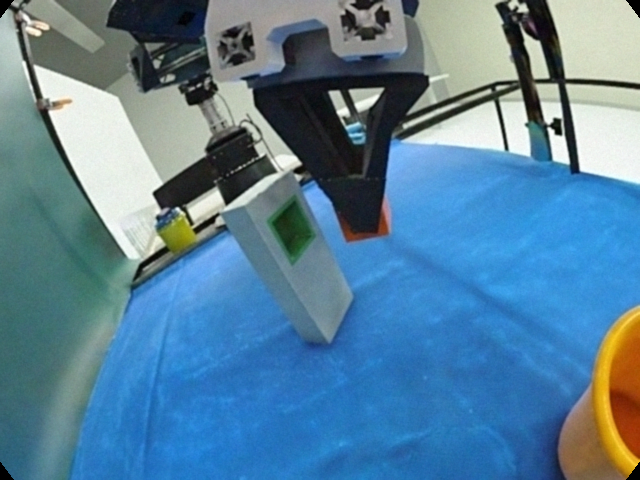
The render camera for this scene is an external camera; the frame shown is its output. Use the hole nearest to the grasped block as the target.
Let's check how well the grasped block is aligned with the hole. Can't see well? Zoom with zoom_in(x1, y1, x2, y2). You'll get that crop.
zoom_in(230, 140, 390, 300)
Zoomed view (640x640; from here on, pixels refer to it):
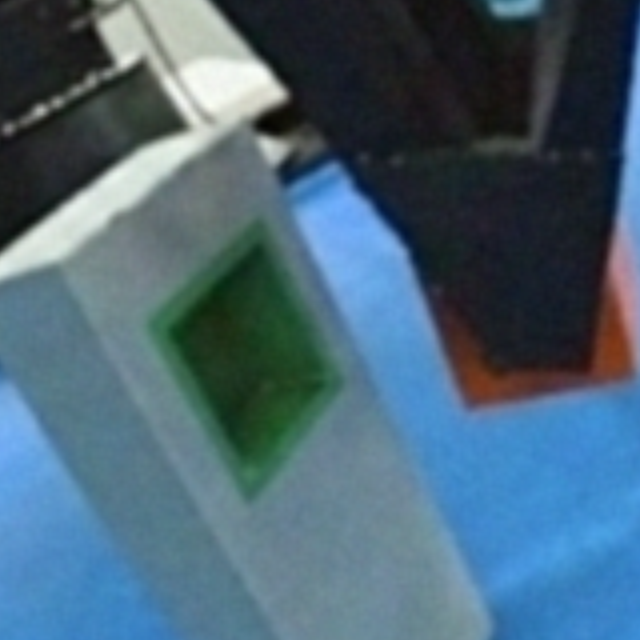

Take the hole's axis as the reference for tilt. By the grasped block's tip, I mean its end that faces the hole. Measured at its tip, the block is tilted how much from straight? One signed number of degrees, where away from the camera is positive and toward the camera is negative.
-13°

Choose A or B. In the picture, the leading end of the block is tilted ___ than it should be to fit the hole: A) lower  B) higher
A

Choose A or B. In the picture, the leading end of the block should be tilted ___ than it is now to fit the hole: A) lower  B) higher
B

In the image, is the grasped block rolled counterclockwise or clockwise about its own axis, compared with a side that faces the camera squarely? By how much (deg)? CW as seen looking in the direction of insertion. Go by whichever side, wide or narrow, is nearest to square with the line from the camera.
Counterclockwise, 24°

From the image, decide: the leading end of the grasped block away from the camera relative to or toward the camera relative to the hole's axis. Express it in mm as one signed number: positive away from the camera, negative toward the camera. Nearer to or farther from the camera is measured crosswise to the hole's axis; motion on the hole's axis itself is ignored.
10
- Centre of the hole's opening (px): x=255, y=356
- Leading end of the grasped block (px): x=450, y=293
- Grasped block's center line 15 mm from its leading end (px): x=552, y=270
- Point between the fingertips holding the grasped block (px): x=539, y=283
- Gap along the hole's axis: 29 mm
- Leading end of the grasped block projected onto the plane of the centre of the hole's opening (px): x=289, y=322
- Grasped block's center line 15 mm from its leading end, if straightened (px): x=546, y=276
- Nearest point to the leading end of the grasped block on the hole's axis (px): x=420, y=329
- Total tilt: 13°
